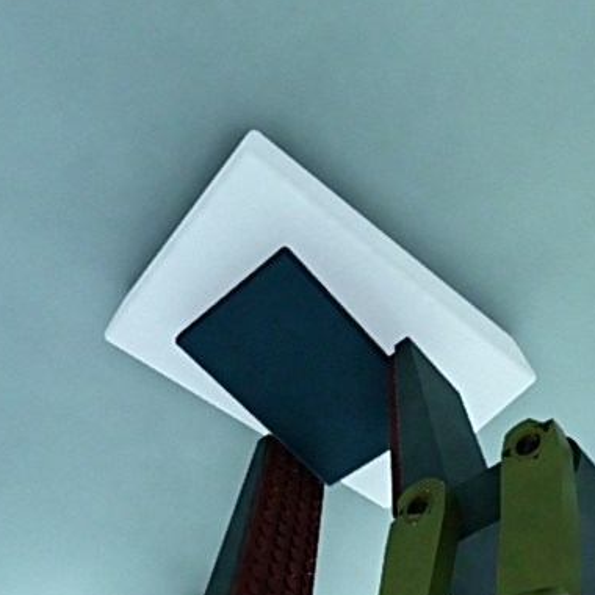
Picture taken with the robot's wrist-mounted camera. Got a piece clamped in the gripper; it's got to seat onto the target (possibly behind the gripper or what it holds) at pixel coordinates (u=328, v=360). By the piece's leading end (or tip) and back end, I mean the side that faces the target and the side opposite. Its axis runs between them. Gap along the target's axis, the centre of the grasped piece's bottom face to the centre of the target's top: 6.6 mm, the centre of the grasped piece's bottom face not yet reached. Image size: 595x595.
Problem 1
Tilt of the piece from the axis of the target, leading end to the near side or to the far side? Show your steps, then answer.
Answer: If it were straight, the piece would be seen about 33° from end-on
It's seen about 32° from end-on
Its back end leans 33 - 32 = 1° to the near side, so its leading end points to the far side
Final answer: Far side
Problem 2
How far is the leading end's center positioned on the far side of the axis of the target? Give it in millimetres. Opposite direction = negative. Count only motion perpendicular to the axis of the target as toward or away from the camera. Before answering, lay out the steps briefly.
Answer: Leading end at [310, 372], target at [328, 360]
Gap along the axis ≈ 6.6 mm
Pushed straight on, it lands at [310, 359]
Its miss has a component of 1.9 px to the near side
Scale that way ≈ 3.05 px/mm
Offset = 1.9 / 3.05 = 0.6 mm
Final answer: -0.6
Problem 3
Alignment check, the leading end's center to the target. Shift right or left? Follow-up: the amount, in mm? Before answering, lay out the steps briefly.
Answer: Leading end at [310, 372], target at [328, 360]
Gap along the axis ≈ 6.6 mm
Pushed straight on, it lands at [310, 359]
Its miss has a component of 18.1 px left
Scale that way ≈ 3.58 px/mm
Offset = 18.1 / 3.58 = 5.1 mm
Final answer: 5.1 mm right
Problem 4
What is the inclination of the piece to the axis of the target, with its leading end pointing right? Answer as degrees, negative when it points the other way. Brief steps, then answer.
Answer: Leading end at [310, 372]
10 mm back along its center line: [306, 392]
If it were straight, that would be at [311, 393]
The difference has a component of 4.9 px left
At about 3.94 px/mm, that's 4.9 / 3.94 = 1.2 mm
Its back end leans asin(1.2 / 10) = 7° that way, so its leading end points right
Final answer: +7
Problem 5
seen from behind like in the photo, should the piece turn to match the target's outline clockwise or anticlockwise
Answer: anticlockwise
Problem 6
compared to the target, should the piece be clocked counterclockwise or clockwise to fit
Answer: counterclockwise
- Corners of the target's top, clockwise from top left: [245, 145], [539, 378], [386, 511], [100, 339]
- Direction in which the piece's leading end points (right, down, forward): [0.08, -0.44, 0.89]
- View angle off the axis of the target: 32°
